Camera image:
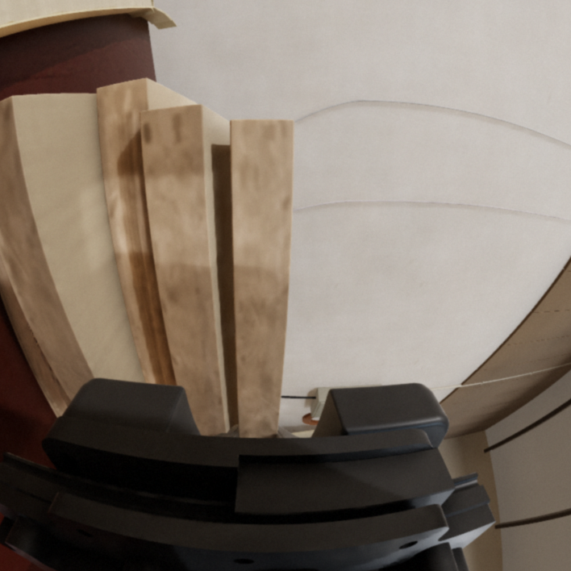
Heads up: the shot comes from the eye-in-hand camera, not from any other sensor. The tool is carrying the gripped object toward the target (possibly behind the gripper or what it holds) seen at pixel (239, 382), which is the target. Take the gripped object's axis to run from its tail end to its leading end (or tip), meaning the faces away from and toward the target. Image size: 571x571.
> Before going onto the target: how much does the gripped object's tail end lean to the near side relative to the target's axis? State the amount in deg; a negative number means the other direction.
-1
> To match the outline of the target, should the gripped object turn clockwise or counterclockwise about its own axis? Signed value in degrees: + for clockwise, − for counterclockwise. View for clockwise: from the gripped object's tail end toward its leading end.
-1
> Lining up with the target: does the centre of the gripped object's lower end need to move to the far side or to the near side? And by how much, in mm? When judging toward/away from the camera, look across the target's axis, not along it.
Can't tell exactly from this view: somewhere between 28.0 mm to the near side and 2.0 mm to the far side. I'd look again from closer, or from another side.
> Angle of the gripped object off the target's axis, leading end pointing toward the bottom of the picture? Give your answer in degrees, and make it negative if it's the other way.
-1
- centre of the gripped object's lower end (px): [246, 383]
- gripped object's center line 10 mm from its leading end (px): [262, 384]
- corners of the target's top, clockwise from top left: [202, 101], [239, 127], [248, 441], [240, 543]
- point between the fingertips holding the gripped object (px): [255, 431]
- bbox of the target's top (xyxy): [202, 101, 248, 543]
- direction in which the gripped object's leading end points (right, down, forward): [-1.00, -0.02, 0.06]
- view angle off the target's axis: 85°
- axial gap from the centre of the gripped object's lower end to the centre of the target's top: 3.9 mm
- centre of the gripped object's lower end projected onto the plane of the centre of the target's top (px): [239, 383]
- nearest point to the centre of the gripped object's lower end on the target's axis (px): [245, 382]
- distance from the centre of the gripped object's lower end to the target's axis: 6.1 mm
